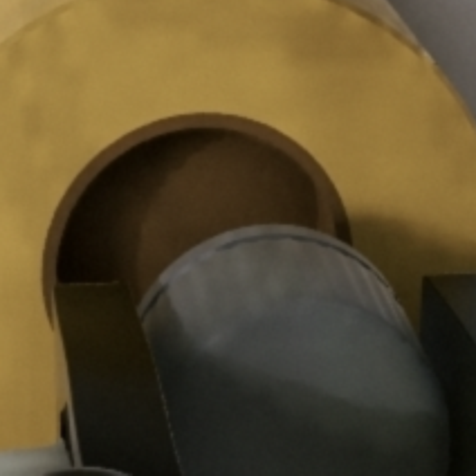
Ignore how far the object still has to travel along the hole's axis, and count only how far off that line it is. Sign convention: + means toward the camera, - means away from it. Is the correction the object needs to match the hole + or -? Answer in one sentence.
The correction is +.
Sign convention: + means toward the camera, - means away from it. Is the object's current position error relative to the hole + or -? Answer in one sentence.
The error is -.
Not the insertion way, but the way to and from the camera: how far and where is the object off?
4.4 mm too far from the camera
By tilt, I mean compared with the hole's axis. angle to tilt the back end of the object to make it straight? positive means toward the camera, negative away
-4°
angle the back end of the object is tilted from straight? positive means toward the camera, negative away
+4°
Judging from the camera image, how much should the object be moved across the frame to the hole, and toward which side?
3.1 mm toward the left
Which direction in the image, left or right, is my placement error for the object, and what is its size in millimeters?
Right, 3.1 mm
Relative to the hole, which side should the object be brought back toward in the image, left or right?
Left
